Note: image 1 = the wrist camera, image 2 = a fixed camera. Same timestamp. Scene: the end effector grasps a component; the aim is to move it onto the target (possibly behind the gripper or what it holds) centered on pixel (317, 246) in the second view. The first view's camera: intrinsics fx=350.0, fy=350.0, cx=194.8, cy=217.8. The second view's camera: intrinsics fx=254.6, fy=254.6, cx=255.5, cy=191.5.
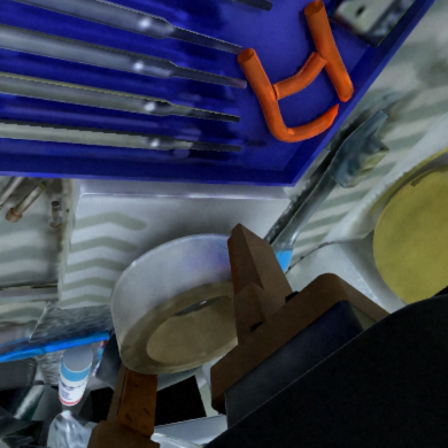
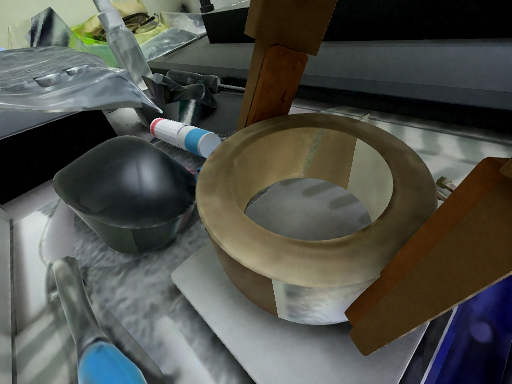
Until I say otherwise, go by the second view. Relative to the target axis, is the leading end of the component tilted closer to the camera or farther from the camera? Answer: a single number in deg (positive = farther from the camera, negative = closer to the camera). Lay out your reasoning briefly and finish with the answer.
Leading end at (304, 222)
10 mm back along its center line: (305, 198)
If it were straight, that would be at (300, 197)
The difference has a component of 2.0 px closer to the camera
At about 2.67 px/mm, that's 2.0 / 2.67 = 0.7 mm
Its tail end leans asin(0.7 / 10) = 4° that way, so its leading end points farther from the camera
Answer: 4

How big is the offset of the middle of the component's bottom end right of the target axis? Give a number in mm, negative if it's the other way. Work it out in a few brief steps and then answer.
Leading end at (304, 222), target at (317, 246)
Gap along the axis ≈ 11.5 mm
Pushed straight on, it lands at (308, 246)
Its miss has a component of 8.6 px left
Scale that way ≈ 3.26 px/mm
Offset = 8.6 / 3.26 = 2.6 mm
Answer: -2.6

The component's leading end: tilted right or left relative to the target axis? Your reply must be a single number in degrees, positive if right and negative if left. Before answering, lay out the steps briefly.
Leading end at (304, 222)
10 mm back along its center line: (305, 198)
If it were straight, that would be at (300, 197)
The difference has a component of 4.3 px right
At about 3.93 px/mm, that's 4.3 / 3.93 = 1.1 mm
Its tail end leans asin(1.1 / 10) = 6° that way, so its leading end points left
Answer: -6
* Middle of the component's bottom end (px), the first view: (183, 286)
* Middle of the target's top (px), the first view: (172, 257)
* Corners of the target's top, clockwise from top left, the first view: (78, 193), (294, 199), (223, 291), (58, 311)
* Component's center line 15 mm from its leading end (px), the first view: (197, 321)
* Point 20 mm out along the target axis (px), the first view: (188, 304)
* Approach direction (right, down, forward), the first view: [-0.31, -0.75, 0.58]
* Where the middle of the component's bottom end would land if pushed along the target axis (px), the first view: (174, 260)
